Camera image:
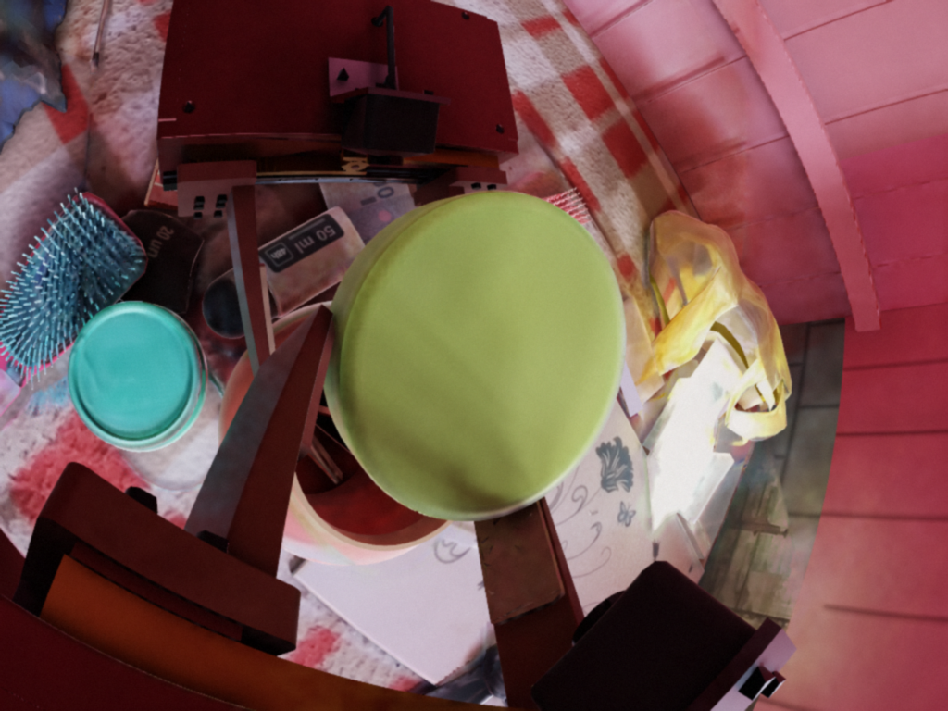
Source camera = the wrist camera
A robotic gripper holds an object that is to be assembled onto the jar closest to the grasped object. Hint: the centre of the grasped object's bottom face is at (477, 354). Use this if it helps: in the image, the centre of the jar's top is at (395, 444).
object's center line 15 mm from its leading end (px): (509, 366)
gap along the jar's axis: 0.0465 m
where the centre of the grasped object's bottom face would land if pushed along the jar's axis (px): (403, 365)
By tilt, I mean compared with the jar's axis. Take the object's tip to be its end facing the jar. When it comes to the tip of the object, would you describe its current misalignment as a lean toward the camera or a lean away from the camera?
Away
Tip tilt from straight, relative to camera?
3° away from the camera.
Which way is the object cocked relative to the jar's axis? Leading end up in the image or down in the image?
up
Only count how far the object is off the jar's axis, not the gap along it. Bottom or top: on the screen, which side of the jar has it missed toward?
top
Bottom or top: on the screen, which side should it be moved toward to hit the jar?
bottom
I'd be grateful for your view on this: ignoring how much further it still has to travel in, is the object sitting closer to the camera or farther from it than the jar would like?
farther
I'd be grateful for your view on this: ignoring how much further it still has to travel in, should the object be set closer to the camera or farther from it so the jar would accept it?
closer
